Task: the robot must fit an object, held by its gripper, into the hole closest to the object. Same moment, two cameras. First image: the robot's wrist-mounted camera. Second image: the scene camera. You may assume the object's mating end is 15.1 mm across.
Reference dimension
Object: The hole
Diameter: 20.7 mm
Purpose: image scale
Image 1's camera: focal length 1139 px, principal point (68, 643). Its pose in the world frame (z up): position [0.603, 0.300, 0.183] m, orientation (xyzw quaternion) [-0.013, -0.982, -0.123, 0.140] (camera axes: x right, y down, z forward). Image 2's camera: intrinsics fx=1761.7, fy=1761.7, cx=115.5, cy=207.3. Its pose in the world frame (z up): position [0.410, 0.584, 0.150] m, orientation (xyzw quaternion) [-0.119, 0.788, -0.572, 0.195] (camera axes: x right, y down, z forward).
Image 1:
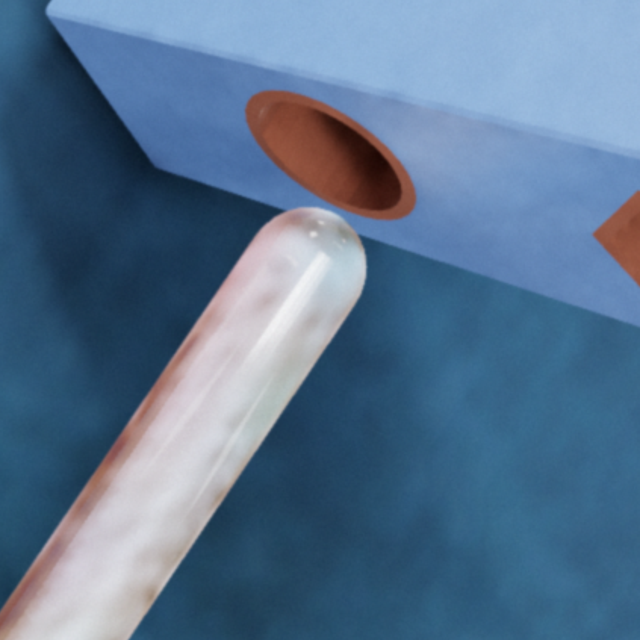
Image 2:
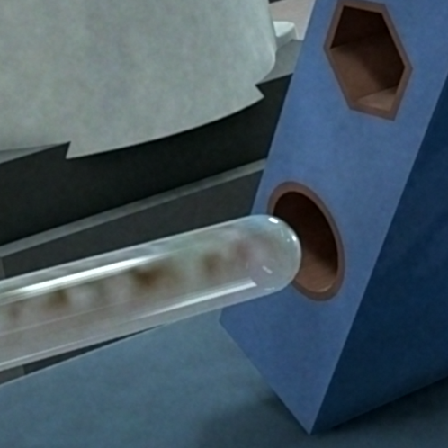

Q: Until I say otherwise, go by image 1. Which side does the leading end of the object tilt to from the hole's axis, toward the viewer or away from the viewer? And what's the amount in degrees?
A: Away, 4°
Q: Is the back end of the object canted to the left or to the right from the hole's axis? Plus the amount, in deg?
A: Left, 2°
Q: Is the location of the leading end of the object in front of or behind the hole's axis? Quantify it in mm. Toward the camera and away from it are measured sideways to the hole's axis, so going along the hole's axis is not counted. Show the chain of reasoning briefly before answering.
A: Image 1: leading end at (337, 222), hole at (329, 158)
Image 2: leading end at (293, 245), hole at (304, 241)
Let g be the gap along the axis, d the offset away from image 1's camera, and s the offset to the right in image 1
s ≈ 5.2 mm
In image 1 it looks 5.5 mm out along the axis: 0.92 g + 0.38 d - 0.01 s = 5.5
In image 2 it looks 0.0 mm across the axis (down is positive): 1.0 d + 0.02 s = 0.0
Solving: g = 6.1 mm, d = -0.1 mm
Answer: In front, 0.1 mm
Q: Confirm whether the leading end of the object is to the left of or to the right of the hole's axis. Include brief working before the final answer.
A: Leading end at (337, 222), hole at (329, 158)
Gap along the axis ≈ 6.1 mm
Pushed straight in, it lands at (364, 180)
Its miss has a component of 41.6 px to the right
Scale that way ≈ 7.95 px/mm
Offset = 41.6 / 7.95 = 5.2 mm
Answer: Right
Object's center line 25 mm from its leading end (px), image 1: (226, 385)
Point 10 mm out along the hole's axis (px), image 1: (285, 226)
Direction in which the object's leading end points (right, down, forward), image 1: [0.56, -0.83, 0.02]
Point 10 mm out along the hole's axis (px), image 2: (263, 256)
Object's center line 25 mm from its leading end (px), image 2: (182, 276)
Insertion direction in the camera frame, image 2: [0.84, -0.29, 0.47]
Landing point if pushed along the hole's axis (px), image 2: (318, 236)
